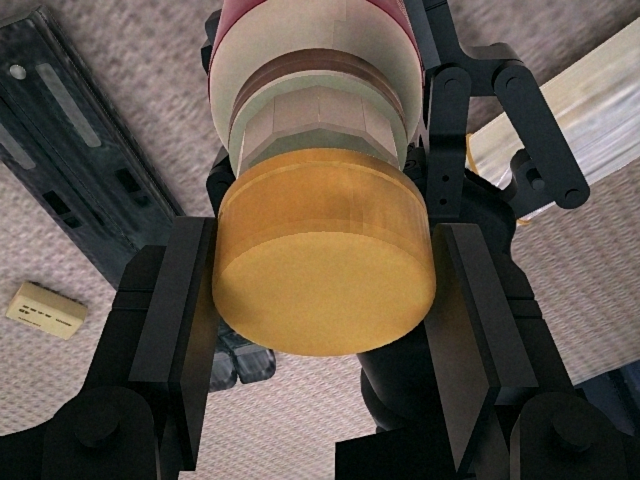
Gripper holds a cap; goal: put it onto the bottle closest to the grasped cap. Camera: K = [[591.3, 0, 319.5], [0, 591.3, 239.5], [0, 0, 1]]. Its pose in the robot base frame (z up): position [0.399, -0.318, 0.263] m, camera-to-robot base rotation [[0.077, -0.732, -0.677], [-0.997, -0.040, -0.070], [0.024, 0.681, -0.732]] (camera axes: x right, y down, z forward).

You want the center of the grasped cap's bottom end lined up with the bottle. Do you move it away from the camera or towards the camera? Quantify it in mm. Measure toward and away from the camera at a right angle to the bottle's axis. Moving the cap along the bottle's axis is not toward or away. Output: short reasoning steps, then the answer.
Leading end at x=322, y=226, bottle at x=319, y=194
Gap along the axis ≈ 7.7 mm
Pushed straight on, it lands at x=321, y=201
Its miss has a component of 6.3 px away from the camera
Scale that way ≈ 3.88 px/mm
Offset = 6.3 / 3.88 = 1.6 mm
Final answer: 1.6 mm towards

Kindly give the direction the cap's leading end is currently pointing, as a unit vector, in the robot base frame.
[0.12, 0.00, -0.99]

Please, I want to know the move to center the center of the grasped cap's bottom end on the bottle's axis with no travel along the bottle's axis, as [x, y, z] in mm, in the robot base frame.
[1.6, 0.6, 0.0]

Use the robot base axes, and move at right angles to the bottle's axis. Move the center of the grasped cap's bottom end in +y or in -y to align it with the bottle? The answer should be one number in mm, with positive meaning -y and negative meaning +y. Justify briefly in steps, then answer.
Move right ≈ -0.4 mm, along [0.11, -0.99, 0.00]
Move away from the camera ≈ -1.6 mm, along [-0.99, -0.11, 0.00]
y: -0.4 × -0.99 + -1.6 × -0.11 = 0.6 mm
Final answer: -0.6

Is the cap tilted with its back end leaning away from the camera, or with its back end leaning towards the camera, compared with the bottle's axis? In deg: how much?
7° away

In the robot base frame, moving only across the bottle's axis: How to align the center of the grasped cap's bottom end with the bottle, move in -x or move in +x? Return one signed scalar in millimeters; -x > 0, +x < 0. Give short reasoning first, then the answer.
Move right ≈ -0.4 mm, along [0.11, -0.99, 0.00]
Move away from the camera ≈ -1.6 mm, along [-0.99, -0.11, 0.00]
x: -0.4 × 0.11 + -1.6 × -0.99 = 1.5 mm
Final answer: -1.5

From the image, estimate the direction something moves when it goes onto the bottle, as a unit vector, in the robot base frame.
[0.00, 0.00, -1.00]
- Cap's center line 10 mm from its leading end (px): x=323, y=267
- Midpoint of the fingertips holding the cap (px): x=325, y=277
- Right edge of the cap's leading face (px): x=426, y=223
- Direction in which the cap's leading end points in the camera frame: [-0.01, -0.76, 0.65]
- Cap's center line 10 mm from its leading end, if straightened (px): x=324, y=263
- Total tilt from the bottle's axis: 7°
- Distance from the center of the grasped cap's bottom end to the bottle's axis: 1.7 mm
